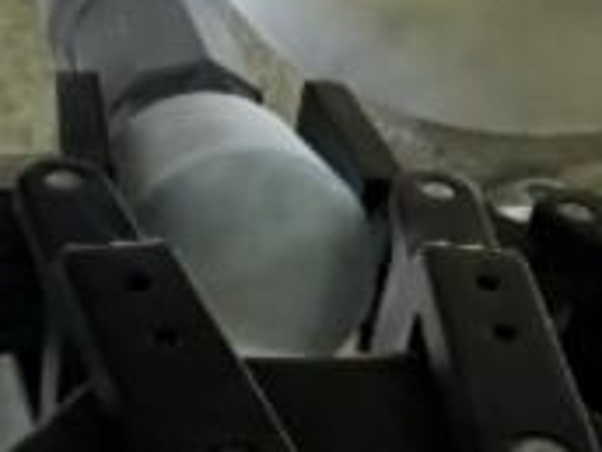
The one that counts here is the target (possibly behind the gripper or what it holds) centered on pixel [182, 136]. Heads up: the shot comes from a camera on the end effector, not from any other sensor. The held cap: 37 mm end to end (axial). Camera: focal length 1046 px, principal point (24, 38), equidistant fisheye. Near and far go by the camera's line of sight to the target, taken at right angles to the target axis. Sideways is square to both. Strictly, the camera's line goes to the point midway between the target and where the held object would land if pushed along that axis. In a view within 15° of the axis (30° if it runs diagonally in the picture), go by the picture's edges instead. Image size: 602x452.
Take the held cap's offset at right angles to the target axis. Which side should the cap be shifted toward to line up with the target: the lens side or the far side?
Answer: the lens side
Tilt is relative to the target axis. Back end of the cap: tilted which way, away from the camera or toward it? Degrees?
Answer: Toward the camera, 21°
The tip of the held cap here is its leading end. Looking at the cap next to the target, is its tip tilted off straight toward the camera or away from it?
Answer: Its tip is tilted off away from the camera.
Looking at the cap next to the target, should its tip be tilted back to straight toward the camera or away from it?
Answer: Its tip should be tilted back toward the camera.
